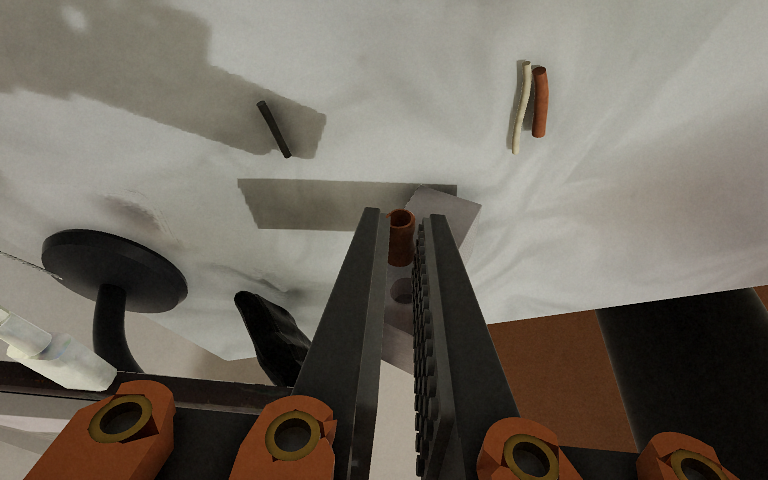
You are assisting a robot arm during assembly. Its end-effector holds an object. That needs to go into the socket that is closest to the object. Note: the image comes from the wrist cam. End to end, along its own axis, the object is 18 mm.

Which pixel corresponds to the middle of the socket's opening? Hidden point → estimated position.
(406,290)
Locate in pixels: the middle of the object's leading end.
(400,258)
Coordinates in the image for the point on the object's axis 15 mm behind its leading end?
(400,224)
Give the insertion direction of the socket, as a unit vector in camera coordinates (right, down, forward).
[0.05, 0.64, 0.77]
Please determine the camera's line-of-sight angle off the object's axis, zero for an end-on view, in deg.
38 degrees
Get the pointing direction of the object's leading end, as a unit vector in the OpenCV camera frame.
[0.04, 0.65, 0.76]
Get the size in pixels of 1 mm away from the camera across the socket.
2.6
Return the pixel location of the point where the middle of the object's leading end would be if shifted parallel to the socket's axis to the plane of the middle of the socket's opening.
(401,285)
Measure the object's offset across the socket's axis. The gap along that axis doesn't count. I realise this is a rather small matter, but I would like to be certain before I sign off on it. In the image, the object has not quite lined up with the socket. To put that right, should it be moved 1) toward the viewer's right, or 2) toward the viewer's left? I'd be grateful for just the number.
1
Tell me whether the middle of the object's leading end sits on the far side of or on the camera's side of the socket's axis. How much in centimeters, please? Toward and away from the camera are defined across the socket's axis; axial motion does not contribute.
far side, 0.2 cm
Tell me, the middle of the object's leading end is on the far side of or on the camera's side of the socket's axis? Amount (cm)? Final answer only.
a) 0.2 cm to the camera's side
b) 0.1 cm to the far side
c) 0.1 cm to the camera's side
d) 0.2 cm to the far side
d
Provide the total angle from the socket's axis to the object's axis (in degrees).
1 degree
